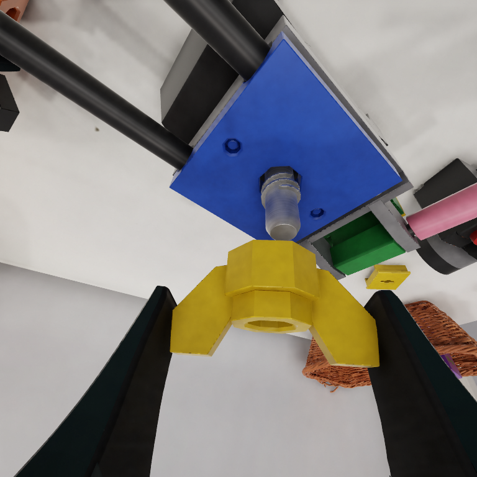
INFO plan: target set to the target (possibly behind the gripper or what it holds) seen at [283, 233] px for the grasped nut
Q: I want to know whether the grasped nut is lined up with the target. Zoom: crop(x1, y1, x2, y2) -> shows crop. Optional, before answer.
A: crop(200, 190, 430, 420)
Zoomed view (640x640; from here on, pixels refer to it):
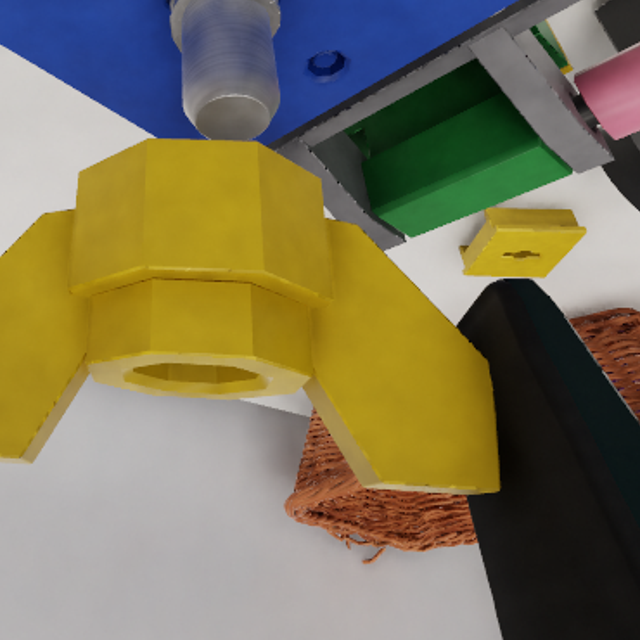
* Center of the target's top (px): (232, 120)
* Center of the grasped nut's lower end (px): (195, 192)
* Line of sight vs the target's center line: 49°
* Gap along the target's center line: 14.0 mm
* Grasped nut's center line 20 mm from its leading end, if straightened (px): (199, 317)
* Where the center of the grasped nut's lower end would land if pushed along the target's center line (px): (193, 122)
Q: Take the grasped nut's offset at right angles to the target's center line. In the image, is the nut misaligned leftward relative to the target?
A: Yes
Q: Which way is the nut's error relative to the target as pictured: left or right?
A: Left
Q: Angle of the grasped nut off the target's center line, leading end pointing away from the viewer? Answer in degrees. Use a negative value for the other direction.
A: -9
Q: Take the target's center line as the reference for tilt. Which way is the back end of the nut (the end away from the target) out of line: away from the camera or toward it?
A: Away from the camera
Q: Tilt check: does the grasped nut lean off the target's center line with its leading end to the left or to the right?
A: Right
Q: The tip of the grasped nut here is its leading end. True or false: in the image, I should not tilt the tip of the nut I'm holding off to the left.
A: False
